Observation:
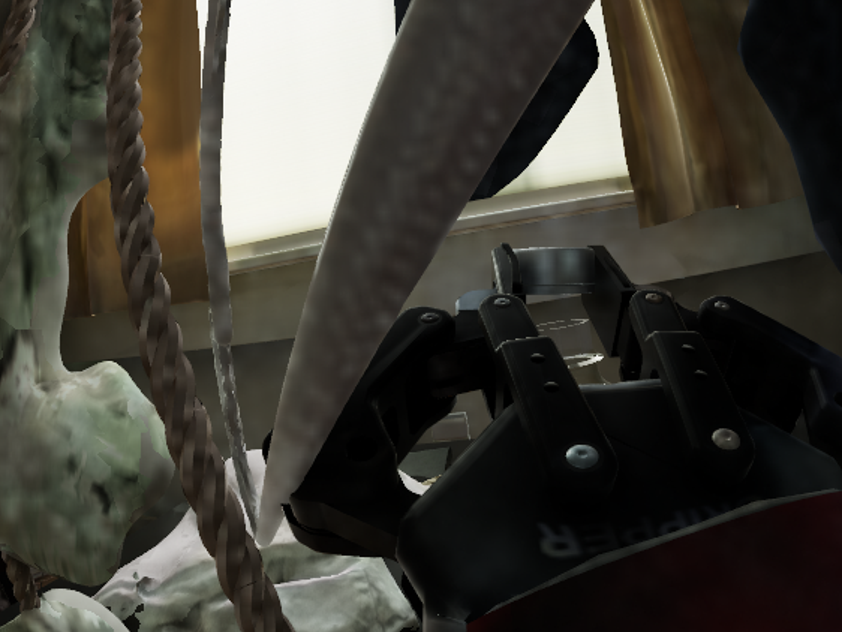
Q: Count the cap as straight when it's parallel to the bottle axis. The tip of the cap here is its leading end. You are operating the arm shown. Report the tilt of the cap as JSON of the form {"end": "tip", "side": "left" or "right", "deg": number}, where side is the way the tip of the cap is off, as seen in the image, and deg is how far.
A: {"end": "tip", "side": "left", "deg": 7.9}
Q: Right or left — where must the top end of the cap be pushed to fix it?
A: It must be pushed to the left.
